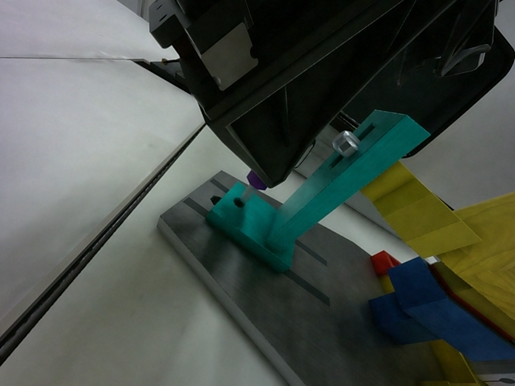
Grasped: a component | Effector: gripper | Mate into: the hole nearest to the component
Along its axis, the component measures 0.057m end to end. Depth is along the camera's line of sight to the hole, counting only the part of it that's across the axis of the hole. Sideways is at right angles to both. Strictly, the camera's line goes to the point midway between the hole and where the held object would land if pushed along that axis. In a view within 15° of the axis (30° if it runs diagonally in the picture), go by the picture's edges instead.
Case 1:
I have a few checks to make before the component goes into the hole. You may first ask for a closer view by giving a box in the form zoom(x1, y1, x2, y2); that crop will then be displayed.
zoom(190, 140, 290, 240)
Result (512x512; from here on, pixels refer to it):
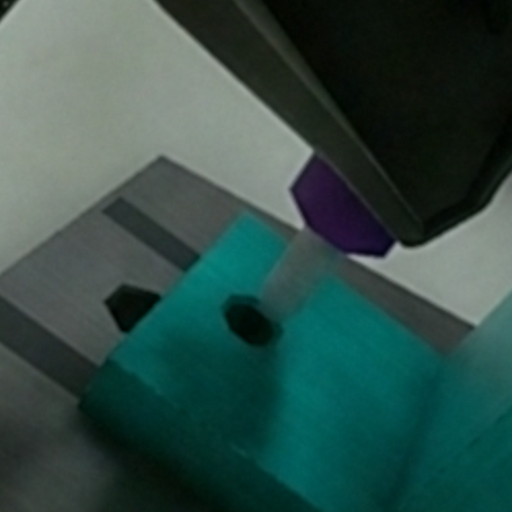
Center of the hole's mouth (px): [252, 320]
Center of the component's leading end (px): [272, 311]
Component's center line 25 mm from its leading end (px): [346, 209]
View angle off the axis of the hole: 50°
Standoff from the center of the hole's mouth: 3.9 mm
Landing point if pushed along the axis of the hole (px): [261, 325]
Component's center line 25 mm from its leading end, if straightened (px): [348, 209]
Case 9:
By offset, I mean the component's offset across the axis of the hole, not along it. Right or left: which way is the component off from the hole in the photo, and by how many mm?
Right, 1.8 mm
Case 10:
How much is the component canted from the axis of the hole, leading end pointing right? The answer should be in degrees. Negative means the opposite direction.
0
